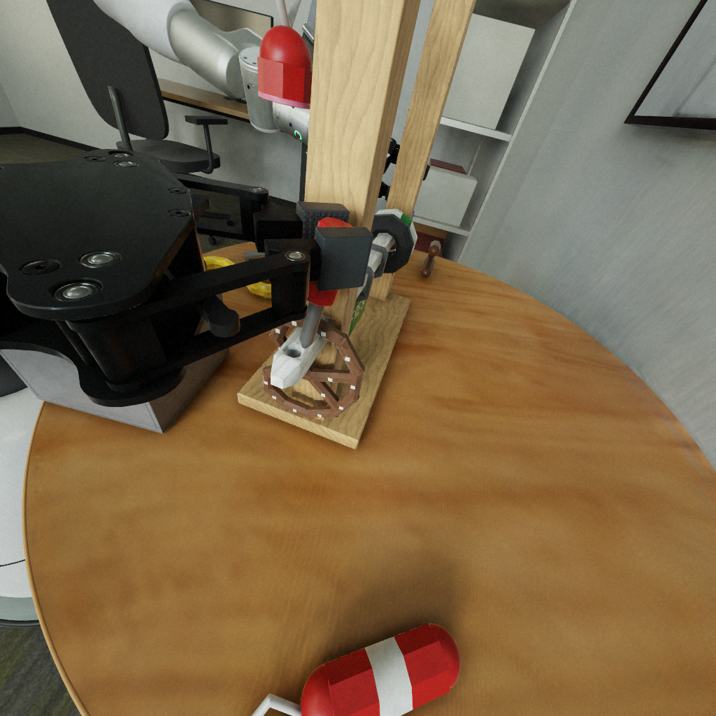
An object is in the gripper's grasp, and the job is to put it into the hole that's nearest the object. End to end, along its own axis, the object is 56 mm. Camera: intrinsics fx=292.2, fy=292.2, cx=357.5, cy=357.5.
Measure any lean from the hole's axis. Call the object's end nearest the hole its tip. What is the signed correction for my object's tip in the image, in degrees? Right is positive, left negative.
8.1°
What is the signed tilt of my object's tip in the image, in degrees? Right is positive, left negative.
-8.1°
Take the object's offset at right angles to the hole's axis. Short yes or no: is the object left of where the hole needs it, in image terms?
No
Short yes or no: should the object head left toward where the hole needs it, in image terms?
Yes
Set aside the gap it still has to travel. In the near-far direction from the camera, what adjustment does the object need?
Move it farther from the camera.
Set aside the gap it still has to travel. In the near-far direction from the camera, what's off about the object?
It's too near the camera.
